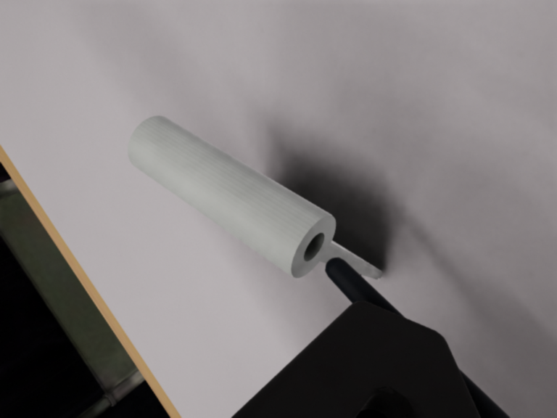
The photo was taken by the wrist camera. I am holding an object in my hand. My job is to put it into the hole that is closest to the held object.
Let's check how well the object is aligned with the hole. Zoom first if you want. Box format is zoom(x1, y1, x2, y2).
zoom(290, 210, 390, 310)
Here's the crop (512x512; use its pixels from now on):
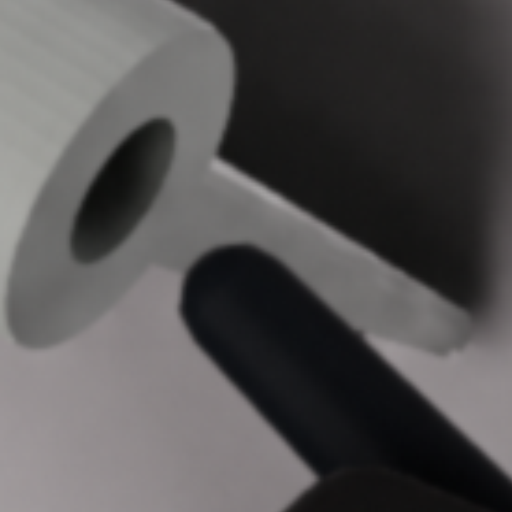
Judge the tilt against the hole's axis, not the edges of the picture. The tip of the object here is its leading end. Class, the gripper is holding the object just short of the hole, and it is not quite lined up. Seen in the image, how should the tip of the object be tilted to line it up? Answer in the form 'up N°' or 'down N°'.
down 11.7°
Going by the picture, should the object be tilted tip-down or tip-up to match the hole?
tip-down
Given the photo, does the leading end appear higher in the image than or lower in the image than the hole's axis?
Lower
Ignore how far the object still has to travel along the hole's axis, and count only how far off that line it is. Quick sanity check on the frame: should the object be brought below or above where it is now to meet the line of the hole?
Above
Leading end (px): (201, 264)
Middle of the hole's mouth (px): (124, 191)
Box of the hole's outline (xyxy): [70, 118, 175, 264]
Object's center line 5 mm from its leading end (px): (299, 364)
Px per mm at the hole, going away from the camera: 10.4
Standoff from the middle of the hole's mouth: 4 mm
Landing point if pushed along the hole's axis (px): (111, 206)
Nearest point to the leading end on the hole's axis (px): (214, 249)
